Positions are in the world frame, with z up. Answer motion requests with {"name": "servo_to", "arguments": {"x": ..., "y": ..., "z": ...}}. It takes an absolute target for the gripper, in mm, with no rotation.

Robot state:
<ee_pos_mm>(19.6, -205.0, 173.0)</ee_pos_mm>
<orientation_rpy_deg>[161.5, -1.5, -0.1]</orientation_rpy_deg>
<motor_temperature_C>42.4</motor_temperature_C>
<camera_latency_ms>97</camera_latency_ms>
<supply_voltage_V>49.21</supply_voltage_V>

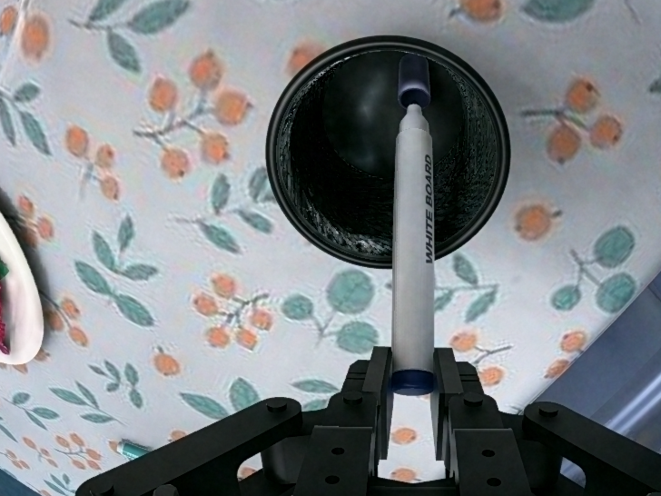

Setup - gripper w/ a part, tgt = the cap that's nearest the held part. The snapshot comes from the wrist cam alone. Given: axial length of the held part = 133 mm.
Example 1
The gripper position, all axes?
(19.6, -205.0, 173.0)
